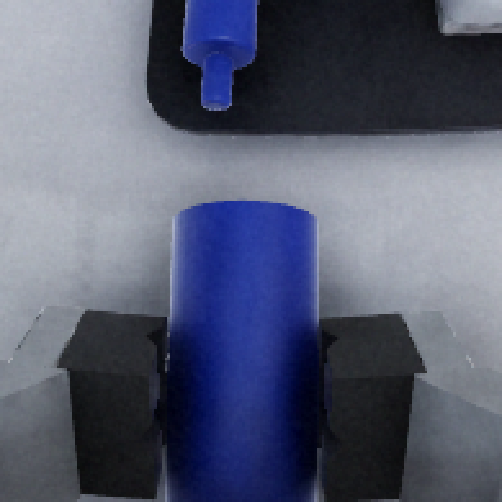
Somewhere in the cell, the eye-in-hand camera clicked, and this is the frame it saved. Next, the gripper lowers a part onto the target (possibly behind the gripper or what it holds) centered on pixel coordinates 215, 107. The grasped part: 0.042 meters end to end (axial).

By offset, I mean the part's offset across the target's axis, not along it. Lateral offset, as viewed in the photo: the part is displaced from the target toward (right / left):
Right

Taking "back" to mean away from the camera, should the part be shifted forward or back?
back

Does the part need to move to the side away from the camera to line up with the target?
Yes

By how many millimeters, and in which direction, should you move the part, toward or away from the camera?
2.1 mm away from the camera

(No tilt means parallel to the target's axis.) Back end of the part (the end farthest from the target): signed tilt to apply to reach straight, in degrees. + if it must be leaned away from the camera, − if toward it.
7°

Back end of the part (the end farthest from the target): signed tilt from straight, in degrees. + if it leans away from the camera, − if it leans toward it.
-7°

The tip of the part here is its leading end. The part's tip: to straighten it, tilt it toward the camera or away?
Toward, by 7°.
